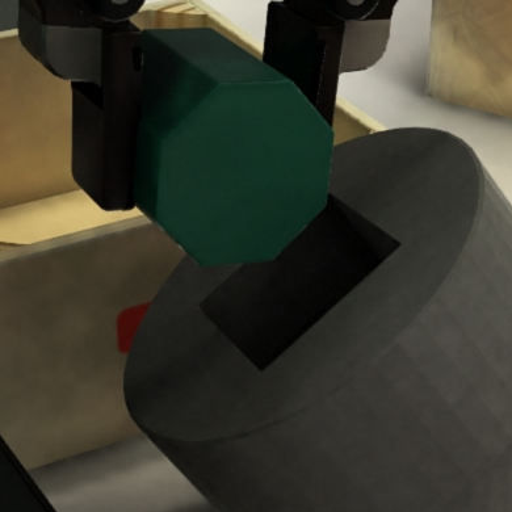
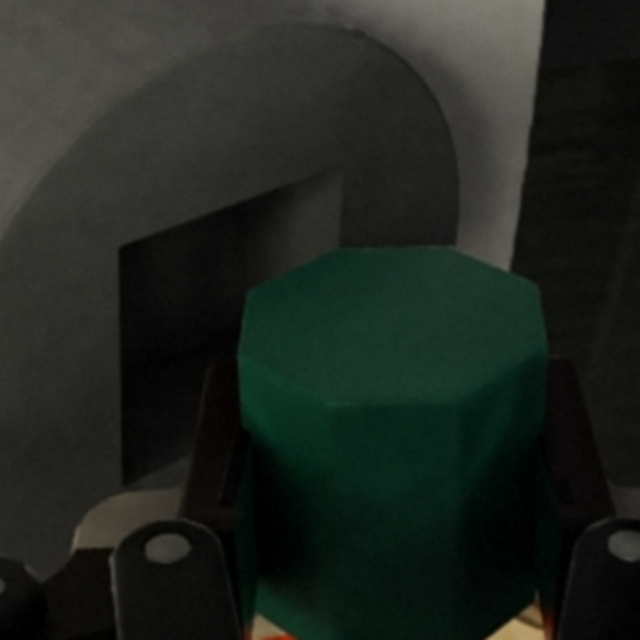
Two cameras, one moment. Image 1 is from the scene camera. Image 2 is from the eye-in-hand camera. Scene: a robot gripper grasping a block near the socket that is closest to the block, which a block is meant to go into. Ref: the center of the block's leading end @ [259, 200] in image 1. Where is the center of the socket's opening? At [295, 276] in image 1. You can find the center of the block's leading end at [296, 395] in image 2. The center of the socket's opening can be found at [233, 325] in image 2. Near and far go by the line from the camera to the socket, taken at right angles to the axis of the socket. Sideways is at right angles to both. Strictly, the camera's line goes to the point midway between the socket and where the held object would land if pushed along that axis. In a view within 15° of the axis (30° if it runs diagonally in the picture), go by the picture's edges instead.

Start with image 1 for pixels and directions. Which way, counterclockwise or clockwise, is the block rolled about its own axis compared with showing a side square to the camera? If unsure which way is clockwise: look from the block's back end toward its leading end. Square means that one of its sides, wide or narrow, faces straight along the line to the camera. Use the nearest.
counterclockwise
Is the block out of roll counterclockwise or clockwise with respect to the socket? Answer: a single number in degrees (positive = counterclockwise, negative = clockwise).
0.5
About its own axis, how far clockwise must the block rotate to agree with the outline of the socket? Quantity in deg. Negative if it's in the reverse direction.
0.5
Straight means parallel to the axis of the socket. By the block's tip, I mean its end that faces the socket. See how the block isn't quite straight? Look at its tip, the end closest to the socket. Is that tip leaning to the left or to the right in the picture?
Right
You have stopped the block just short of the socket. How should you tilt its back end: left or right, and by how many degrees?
Right, 2.9°
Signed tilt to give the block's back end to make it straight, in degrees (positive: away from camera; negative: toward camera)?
+6.6°
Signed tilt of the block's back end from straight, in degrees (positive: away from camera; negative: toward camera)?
-6.6°
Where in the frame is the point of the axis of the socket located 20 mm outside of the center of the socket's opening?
[241, 210]
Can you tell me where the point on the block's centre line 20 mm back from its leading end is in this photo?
[202, 137]
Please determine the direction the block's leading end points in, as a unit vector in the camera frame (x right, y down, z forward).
[0.56, 0.59, 0.59]
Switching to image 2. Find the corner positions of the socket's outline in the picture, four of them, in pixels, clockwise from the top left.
[116, 245], [343, 164], [328, 391], [122, 487]
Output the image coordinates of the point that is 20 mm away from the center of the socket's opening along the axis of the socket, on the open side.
[320, 392]
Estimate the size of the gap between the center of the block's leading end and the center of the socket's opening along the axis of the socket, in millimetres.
19.7
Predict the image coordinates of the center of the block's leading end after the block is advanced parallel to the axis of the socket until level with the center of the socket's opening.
[210, 328]
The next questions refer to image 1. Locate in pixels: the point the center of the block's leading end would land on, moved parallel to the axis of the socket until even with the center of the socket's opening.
[311, 264]
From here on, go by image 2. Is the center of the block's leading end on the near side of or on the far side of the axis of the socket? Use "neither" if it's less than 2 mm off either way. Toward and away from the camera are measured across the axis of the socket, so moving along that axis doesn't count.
near side
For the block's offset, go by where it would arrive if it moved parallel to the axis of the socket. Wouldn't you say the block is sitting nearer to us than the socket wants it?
Yes
